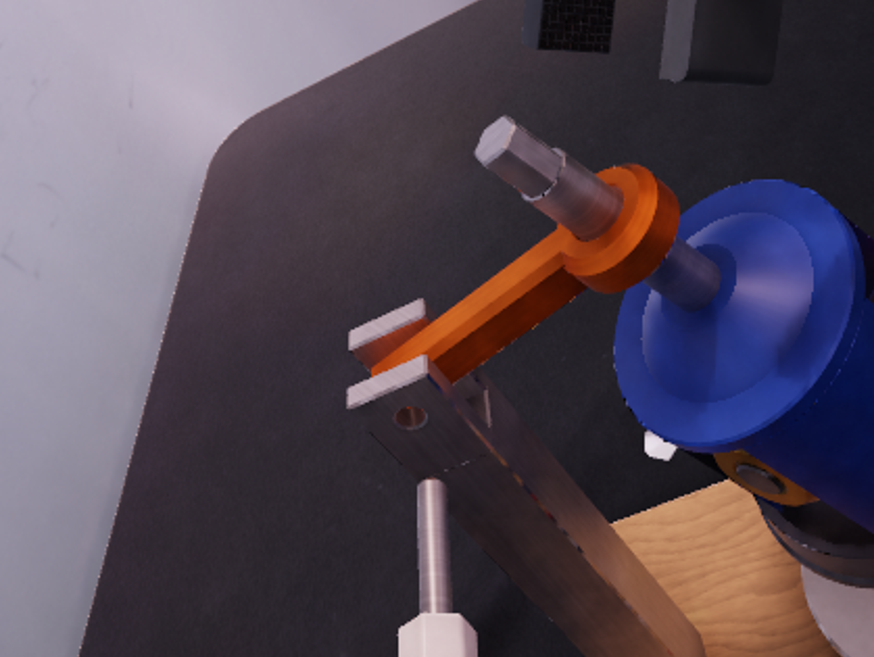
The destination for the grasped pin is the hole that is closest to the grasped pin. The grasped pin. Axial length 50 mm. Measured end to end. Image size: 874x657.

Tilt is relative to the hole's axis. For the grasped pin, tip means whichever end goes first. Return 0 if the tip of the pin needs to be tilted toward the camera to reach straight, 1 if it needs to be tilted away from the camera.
1
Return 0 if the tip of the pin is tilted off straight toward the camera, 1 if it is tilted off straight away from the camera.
0
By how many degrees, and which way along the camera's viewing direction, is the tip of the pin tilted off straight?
5° toward the camera
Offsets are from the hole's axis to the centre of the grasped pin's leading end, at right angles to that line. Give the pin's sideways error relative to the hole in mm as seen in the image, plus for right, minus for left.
+3.9 mm
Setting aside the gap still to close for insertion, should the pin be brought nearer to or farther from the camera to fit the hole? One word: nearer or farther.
nearer
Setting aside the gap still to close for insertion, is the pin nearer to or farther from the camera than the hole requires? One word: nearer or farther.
farther
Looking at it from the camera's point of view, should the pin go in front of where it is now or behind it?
front
